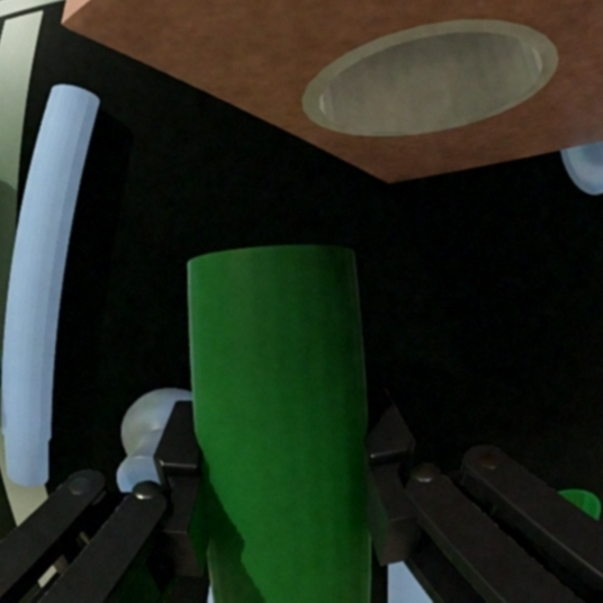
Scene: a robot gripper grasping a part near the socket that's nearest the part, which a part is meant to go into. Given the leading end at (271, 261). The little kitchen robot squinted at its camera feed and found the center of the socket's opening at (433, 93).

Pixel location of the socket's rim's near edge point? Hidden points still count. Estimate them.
(458, 32)
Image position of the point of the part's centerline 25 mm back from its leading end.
(279, 397)
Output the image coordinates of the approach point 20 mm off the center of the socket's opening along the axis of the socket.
(455, 228)
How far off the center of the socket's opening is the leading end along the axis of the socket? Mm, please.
21.8 mm
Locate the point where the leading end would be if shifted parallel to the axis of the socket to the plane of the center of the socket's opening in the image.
(263, 147)
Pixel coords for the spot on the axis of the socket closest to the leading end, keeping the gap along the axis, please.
(457, 241)
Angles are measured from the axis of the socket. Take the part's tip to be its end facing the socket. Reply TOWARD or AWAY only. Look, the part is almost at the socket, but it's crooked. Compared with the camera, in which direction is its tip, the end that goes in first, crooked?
AWAY
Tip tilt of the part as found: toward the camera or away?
As found, the tip is tilted 8.2° away from the camera.
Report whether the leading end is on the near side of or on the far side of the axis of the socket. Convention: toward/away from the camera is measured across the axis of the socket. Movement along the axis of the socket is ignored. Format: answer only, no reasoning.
far side
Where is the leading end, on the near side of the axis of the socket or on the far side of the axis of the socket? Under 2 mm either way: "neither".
far side
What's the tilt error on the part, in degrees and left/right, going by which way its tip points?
1.7° left
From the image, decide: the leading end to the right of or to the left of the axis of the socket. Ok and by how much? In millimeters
29.7 mm left
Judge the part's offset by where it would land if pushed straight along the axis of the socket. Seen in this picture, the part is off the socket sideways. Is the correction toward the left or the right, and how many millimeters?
Toward the right, 29.7 mm
